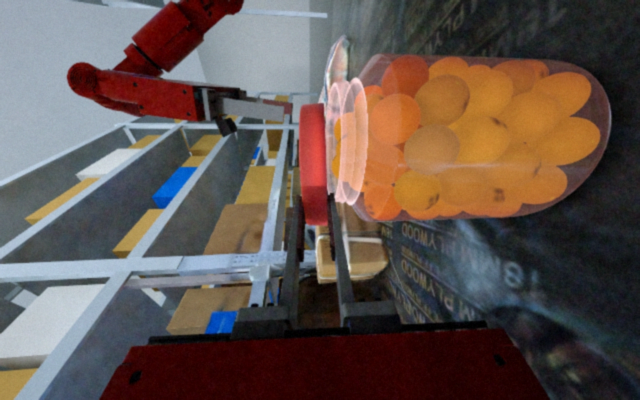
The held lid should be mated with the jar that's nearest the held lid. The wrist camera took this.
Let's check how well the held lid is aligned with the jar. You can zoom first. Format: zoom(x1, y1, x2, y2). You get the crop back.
zoom(150, 10, 480, 340)
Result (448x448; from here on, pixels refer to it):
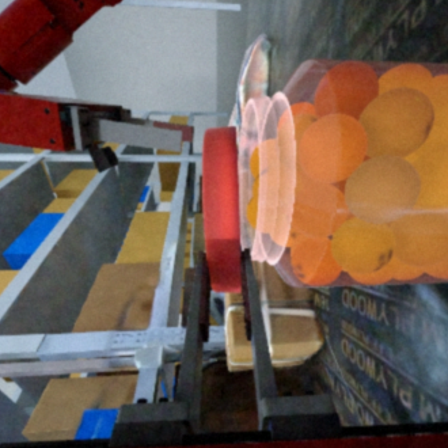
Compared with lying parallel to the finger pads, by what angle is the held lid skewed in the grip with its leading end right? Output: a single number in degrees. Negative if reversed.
+89
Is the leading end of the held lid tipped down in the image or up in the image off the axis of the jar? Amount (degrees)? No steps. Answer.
2 deg up
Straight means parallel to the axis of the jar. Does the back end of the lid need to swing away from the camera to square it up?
No
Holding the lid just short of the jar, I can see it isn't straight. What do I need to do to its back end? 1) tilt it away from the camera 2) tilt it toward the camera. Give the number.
2
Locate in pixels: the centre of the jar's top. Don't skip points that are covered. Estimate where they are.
(245, 185)
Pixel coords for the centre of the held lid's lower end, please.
(237, 213)
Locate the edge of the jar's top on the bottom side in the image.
(245, 259)
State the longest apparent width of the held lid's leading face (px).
166
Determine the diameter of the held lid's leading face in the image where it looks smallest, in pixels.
3
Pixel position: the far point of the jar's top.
(237, 188)
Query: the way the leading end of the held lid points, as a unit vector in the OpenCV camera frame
[1.00, -0.03, -0.01]
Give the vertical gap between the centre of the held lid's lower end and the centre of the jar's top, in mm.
7.2
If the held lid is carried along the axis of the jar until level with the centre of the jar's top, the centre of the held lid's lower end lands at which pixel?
(246, 213)
